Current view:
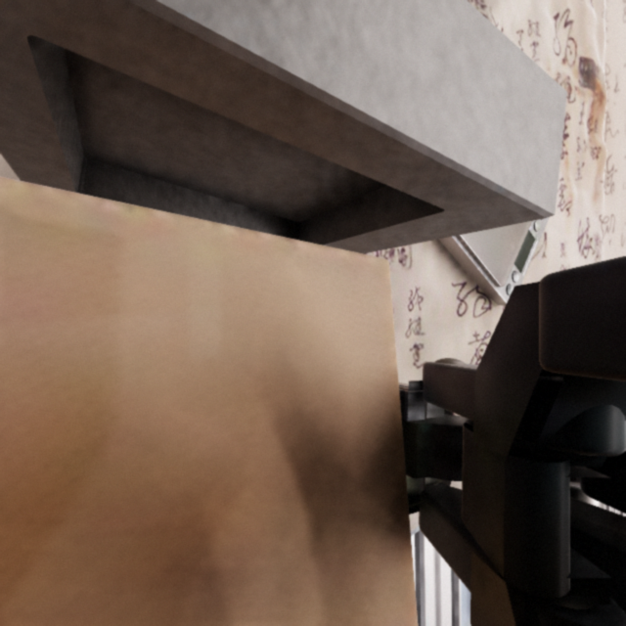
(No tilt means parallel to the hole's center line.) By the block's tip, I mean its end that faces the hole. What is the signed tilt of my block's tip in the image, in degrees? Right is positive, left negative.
-6°
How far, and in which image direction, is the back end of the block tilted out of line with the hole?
6° to the right
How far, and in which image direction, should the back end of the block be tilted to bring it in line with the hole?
6° to the left
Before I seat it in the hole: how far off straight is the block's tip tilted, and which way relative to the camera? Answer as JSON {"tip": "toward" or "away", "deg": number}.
{"tip": "away", "deg": 11}
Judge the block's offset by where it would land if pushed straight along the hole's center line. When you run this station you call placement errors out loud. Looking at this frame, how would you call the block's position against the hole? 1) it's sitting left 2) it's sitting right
1
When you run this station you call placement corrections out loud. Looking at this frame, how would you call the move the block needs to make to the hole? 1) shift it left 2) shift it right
2
